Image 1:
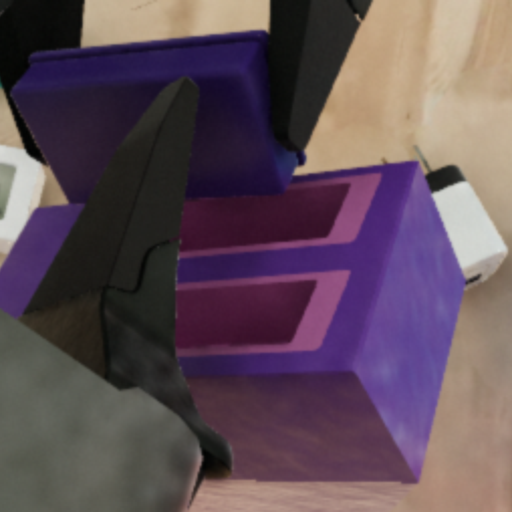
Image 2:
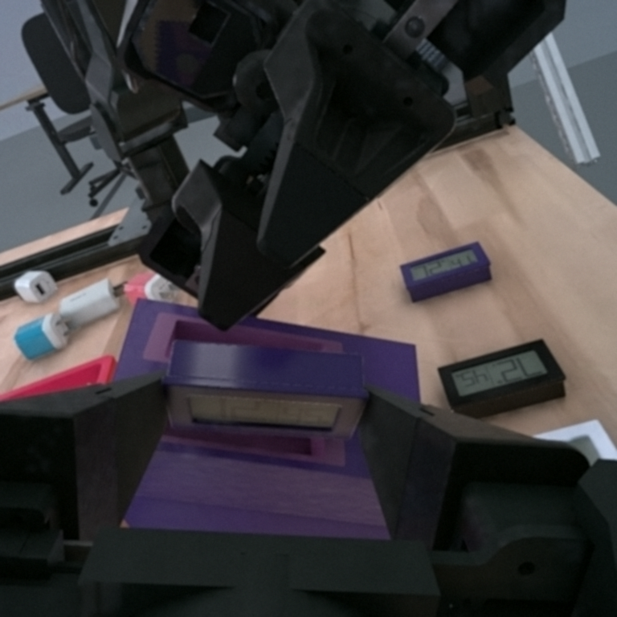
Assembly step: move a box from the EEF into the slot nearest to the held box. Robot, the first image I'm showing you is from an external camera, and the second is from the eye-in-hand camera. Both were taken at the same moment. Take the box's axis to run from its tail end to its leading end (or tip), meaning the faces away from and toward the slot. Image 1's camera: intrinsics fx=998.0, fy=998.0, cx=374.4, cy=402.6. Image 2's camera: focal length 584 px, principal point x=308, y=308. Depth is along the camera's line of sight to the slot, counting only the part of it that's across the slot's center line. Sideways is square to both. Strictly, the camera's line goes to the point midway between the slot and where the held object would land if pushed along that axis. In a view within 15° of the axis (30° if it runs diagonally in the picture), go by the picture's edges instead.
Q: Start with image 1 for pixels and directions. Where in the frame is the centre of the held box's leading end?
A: x=185, y=185

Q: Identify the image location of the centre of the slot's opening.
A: x=228, y=221

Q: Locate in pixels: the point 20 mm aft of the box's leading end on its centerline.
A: x=153, y=110

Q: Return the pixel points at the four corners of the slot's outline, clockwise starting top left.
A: x=137, y=207, x=351, y=182, x=332, y=237, x=112, y=258

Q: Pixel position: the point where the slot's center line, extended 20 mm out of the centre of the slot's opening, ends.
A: x=188, y=156

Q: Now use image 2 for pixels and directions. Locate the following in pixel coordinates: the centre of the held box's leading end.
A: x=263, y=413

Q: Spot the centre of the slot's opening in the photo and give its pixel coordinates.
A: x=239, y=422

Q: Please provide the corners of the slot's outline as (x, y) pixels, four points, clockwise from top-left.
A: x=156, y=386, x=325, y=412, x=324, y=457, x=145, y=432

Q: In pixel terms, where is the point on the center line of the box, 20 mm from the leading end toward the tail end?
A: x=266, y=386

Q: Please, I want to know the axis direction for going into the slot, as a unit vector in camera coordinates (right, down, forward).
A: [-0.21, 0.62, 0.76]

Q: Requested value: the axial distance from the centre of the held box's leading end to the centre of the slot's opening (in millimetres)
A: 10.8 mm

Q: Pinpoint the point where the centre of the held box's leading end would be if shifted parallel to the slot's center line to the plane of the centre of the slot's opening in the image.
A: x=258, y=429

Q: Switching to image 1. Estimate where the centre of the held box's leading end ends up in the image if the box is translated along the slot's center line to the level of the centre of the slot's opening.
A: x=206, y=219

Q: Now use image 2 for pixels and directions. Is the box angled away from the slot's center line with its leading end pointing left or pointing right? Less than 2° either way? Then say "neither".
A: right

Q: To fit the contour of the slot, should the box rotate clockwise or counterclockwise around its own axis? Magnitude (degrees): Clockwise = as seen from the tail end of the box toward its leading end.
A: clockwise, 2°

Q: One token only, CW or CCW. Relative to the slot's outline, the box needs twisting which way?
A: CW

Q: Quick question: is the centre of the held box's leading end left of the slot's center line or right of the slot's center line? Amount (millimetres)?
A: right, 6.8 mm

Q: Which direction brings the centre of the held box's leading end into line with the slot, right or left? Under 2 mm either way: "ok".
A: left

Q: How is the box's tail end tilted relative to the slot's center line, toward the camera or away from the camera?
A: toward

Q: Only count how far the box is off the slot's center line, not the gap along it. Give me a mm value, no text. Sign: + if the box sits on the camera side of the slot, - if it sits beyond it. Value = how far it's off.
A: 0.7

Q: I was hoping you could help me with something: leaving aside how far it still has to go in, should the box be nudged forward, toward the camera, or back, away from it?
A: back

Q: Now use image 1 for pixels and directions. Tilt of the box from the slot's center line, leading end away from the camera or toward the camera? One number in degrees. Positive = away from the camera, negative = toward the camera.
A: -1
